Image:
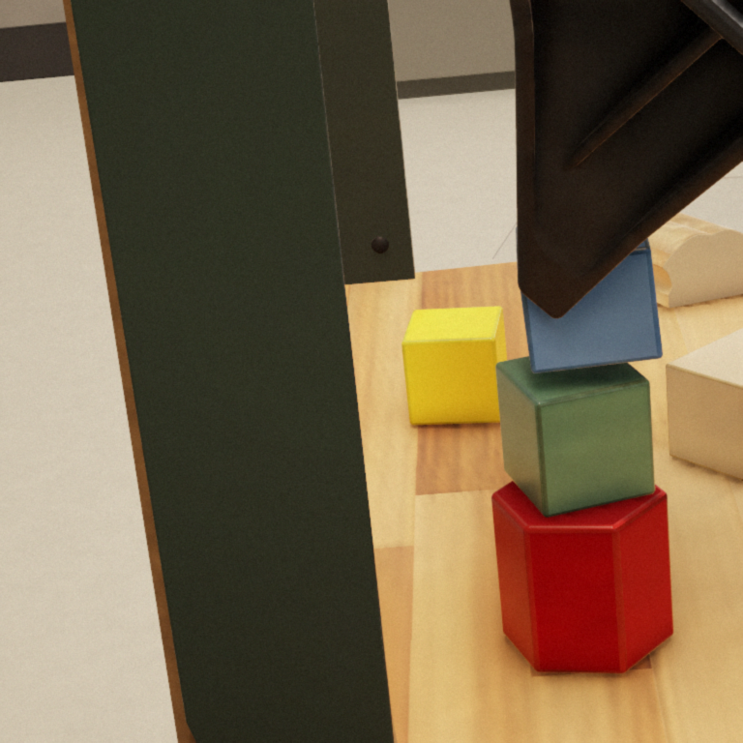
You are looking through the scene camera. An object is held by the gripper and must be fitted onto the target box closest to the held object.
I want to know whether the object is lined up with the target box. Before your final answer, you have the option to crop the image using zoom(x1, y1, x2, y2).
zoom(373, 150, 743, 520)
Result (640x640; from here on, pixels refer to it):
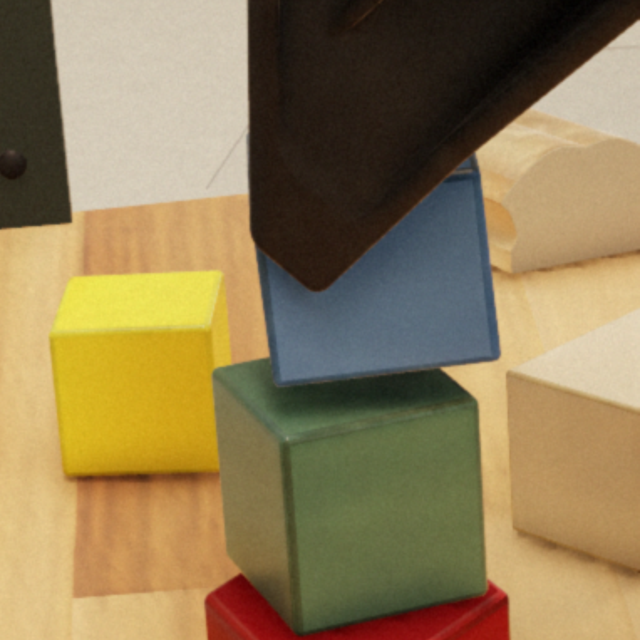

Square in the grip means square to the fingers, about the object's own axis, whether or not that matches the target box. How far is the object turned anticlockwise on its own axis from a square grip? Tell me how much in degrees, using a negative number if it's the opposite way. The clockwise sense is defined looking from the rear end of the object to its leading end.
1

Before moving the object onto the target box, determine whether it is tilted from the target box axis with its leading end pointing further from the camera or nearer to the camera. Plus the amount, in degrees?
0 degrees

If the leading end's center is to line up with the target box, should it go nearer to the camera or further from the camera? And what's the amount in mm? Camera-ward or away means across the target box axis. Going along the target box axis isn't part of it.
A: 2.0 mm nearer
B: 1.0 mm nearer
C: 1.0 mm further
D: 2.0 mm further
A

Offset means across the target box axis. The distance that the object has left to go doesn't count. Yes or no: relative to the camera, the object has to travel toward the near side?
Yes

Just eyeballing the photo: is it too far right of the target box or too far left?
It's too far right.

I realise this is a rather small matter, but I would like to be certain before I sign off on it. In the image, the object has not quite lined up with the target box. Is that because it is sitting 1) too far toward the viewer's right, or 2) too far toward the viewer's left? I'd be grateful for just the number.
1

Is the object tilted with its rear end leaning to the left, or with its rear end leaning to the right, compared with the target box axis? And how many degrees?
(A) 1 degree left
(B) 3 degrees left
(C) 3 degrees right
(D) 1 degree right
B

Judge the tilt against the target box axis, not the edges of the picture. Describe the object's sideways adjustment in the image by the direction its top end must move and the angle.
Right, 3°

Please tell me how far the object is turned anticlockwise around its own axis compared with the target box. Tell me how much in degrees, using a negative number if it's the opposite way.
-19

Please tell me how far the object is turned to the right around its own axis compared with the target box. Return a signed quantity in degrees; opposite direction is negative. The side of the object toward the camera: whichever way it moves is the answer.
-19

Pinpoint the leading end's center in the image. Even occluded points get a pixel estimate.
(382, 336)

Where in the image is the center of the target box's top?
(341, 381)

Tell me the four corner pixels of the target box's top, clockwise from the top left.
(207, 366), (398, 326), (482, 397), (280, 440)

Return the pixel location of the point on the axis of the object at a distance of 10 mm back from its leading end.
(374, 269)

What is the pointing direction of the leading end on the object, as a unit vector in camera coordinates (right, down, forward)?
[0.15, 0.91, 0.38]

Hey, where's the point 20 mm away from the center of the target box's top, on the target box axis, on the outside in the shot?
(332, 245)

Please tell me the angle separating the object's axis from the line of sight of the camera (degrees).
68 degrees

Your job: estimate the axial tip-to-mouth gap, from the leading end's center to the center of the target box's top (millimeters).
5.4 mm

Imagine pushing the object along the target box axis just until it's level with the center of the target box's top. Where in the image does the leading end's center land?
(384, 373)

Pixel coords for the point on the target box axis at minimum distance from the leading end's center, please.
(339, 345)
